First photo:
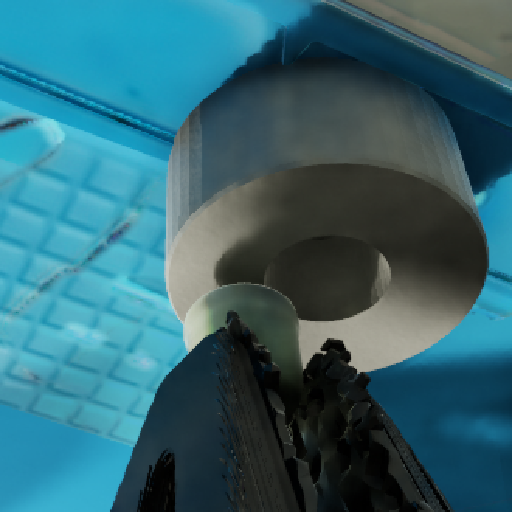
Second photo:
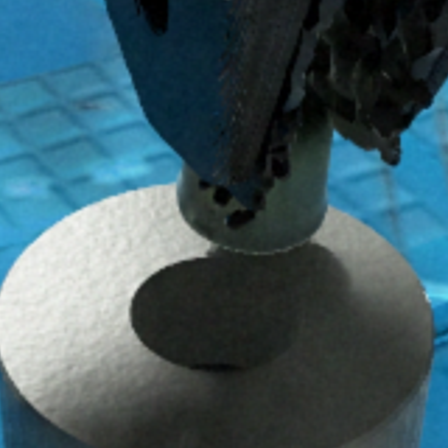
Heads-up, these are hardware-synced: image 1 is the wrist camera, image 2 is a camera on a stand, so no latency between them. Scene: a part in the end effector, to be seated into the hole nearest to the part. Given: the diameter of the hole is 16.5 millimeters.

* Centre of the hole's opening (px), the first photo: (326, 280)
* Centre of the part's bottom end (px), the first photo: (240, 325)
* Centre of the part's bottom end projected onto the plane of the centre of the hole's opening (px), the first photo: (239, 296)
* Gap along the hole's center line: 4.6 mm
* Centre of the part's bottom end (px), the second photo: (252, 201)
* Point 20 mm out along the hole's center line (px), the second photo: (221, 138)
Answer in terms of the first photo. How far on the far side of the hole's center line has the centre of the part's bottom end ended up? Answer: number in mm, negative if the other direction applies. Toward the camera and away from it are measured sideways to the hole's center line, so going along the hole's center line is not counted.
1.9
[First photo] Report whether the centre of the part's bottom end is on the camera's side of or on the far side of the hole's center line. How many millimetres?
Far side, 1.9 mm
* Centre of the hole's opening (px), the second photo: (217, 311)
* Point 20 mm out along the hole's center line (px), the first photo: (345, 415)
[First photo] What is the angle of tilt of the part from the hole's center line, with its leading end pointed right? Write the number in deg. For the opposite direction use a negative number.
-3
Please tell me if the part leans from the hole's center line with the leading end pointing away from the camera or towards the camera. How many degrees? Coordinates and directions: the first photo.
Away, 4 degrees
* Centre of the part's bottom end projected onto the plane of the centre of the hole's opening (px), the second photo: (250, 238)
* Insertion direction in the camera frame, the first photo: [-0.01, -0.60, 0.80]
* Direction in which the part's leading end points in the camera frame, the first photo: [-0.04, -0.53, 0.85]
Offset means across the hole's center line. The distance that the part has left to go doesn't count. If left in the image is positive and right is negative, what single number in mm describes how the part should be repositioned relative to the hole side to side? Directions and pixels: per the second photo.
+3.0 mm
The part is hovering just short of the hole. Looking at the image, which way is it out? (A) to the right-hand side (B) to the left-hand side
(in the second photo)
A
